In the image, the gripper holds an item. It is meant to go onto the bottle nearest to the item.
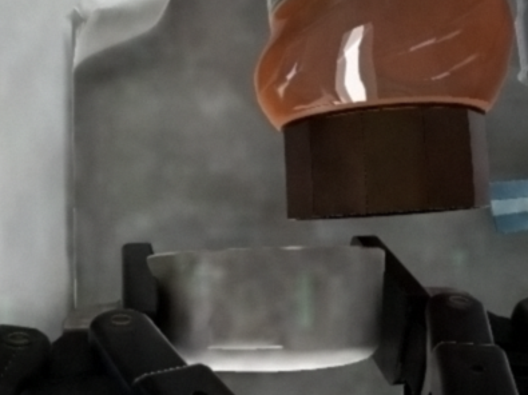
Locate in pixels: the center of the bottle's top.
(387, 215)

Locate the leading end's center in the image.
(265, 255)

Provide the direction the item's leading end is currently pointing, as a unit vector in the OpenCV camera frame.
[0.01, -0.96, 0.27]

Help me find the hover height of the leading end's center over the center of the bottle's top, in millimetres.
8 mm

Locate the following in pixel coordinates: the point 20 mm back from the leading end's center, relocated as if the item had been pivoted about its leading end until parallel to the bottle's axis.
(266, 341)

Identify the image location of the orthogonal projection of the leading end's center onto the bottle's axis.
(389, 249)

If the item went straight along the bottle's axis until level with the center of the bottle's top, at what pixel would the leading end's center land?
(264, 221)

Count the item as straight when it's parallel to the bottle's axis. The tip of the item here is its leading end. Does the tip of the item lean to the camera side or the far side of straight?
It leans to the far side, by 6°.

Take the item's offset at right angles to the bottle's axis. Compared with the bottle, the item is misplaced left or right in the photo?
Left

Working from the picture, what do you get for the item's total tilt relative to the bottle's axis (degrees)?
6 deg
